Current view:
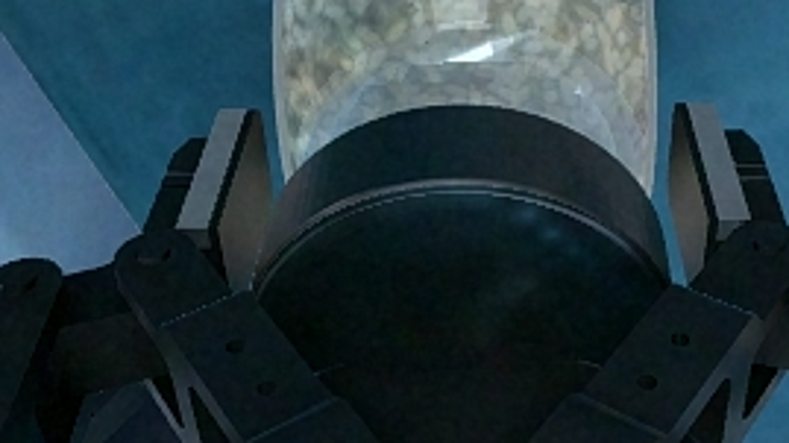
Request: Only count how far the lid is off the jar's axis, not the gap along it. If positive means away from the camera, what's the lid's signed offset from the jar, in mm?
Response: -2.6 mm
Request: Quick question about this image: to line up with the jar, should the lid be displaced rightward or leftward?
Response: It should be displaced rightward.
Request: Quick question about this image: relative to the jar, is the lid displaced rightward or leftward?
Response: It's displaced leftward.
